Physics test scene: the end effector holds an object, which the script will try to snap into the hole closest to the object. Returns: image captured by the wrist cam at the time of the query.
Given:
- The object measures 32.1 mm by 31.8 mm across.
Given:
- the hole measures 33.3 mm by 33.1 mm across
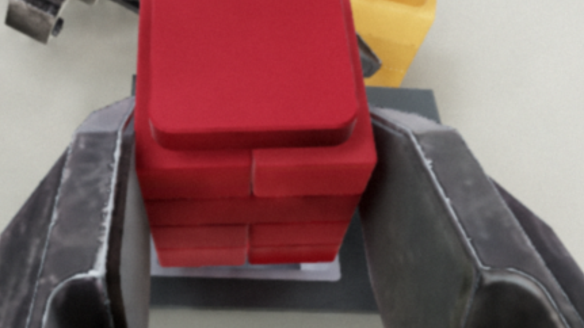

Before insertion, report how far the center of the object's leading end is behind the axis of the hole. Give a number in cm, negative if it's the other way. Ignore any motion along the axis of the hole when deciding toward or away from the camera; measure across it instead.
-0.24

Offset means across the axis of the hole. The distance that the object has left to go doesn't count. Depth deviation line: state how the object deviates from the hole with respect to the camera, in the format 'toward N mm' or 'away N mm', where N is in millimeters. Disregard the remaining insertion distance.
toward 2.4 mm

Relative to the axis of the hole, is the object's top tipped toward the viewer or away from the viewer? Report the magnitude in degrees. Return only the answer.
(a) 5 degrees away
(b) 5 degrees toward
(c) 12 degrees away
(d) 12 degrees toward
b

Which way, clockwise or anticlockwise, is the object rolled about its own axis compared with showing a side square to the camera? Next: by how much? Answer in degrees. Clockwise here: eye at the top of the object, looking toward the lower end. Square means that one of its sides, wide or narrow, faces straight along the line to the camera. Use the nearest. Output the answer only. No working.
Anticlockwise, 5 degrees

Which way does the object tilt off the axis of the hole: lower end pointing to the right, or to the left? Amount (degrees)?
Right, 5 degrees

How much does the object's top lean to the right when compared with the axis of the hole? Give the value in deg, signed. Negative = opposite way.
-5

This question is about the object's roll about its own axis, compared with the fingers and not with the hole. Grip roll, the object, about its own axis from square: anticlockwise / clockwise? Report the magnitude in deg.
Anticlockwise, 1 degree
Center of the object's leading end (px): (242, 187)
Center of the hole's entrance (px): (240, 192)
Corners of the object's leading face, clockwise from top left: (161, 121), (316, 116), (335, 263), (159, 268)
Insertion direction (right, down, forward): [-0.08, 0.54, 0.84]
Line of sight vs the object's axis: 26 degrees
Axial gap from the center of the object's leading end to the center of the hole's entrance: 0.60 cm
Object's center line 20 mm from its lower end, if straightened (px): (258, 128)
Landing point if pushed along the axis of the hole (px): (239, 202)
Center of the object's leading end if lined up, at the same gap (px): (244, 177)
